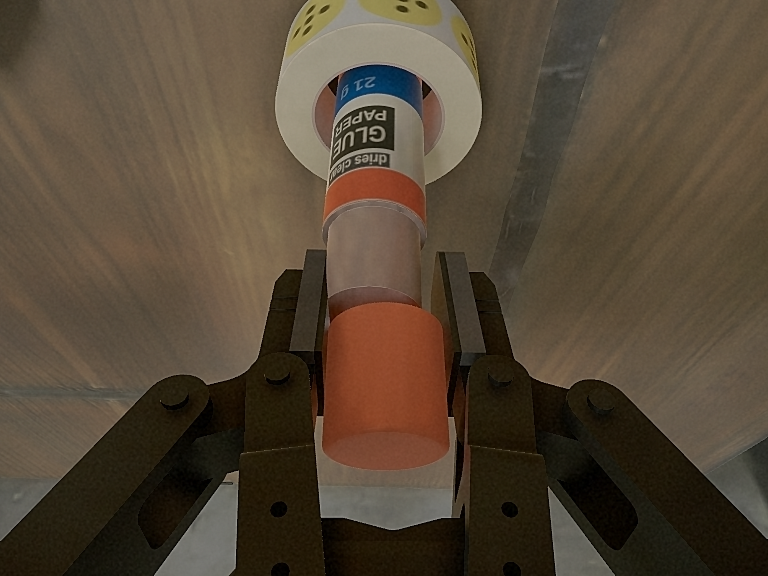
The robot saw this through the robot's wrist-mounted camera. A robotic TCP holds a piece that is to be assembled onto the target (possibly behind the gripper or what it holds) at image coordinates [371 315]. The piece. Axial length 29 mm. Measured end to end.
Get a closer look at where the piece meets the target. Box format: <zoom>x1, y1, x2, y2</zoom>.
<zoom>250, 220, 510, 480</zoom>
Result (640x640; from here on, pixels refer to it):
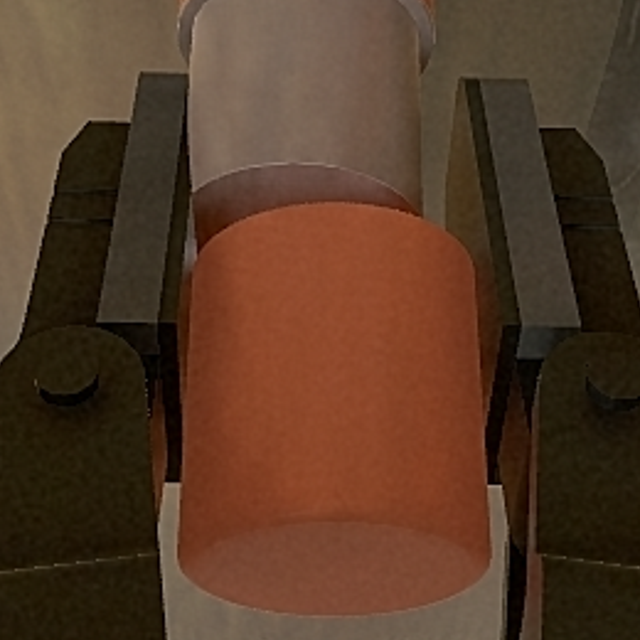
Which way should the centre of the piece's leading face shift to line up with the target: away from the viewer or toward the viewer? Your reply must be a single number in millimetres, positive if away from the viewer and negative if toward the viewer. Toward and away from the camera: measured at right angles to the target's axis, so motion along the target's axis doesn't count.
-2.8
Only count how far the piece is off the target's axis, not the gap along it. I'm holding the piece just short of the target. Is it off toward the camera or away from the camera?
It's off away from the camera.
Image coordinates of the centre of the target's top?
(298, 235)
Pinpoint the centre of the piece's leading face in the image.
(333, 278)
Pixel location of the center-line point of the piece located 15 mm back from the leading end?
(333, 423)
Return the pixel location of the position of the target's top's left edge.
(172, 231)
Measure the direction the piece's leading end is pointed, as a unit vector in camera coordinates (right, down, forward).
[0.00, -0.82, 0.57]
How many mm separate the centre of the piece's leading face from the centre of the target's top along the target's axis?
3.1 mm
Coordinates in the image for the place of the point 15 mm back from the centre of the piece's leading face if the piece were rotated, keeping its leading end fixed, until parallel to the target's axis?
(330, 423)
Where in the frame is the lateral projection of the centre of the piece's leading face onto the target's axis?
(297, 262)
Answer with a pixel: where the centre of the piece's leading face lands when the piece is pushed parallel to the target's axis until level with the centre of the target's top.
(333, 251)
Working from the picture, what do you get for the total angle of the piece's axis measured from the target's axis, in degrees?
1
